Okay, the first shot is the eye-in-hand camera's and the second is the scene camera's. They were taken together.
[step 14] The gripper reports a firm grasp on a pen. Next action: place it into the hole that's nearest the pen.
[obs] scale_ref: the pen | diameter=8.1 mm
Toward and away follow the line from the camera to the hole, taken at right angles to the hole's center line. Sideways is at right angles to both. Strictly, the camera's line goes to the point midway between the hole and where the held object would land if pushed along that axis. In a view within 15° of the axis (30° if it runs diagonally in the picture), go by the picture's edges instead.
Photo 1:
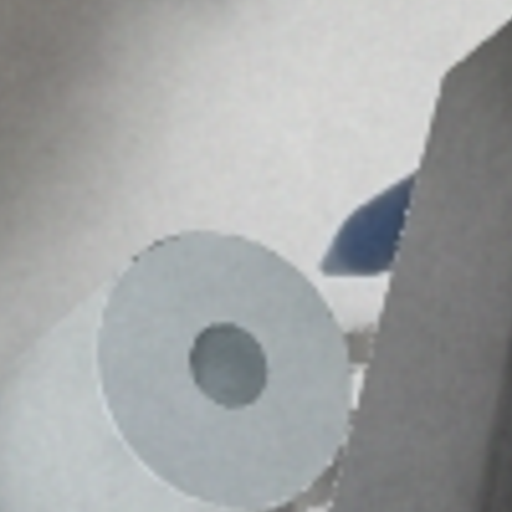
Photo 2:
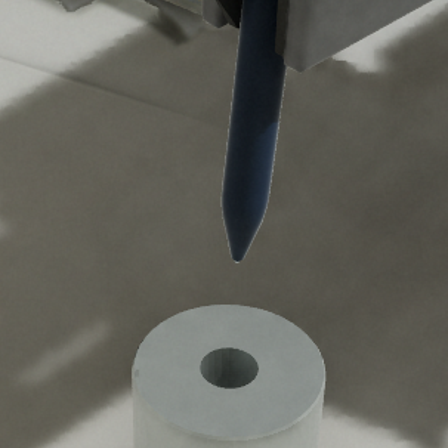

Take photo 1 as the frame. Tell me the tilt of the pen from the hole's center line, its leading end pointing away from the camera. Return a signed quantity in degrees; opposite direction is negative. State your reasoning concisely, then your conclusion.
If it were straight, the pen would be seen about 36° from end-on
It's seen about 31° from end-on
Its back end leans 36 - 31 = 5° closer to the camera, so its leading end points farther from the camera
Answer: 5

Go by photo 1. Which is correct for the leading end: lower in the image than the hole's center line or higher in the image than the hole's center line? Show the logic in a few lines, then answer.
Leading end at (322, 270), hole at (229, 365)
Gap along the axis ≈ 28.7 mm
Pushed straight in, it lands at (216, 344)
Its miss has a component of 24.4 px up in the image
Scale that way ≈ 7.77 px/mm
Offset = 24.4 / 7.77 = 3.1 mm
Answer: higher

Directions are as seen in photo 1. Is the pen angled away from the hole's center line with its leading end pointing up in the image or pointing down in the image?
up
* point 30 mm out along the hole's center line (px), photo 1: (342, 289)
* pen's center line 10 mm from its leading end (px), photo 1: (362, 246)
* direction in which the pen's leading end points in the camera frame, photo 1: [-0.45, 0.37, 0.82]
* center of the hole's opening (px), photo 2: (229, 367)
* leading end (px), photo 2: (236, 263)
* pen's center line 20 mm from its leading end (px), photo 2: (248, 167)
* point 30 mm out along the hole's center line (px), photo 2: (234, 246)
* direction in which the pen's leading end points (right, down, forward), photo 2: [-0.10, 0.72, 0.69]
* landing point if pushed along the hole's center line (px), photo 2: (231, 379)
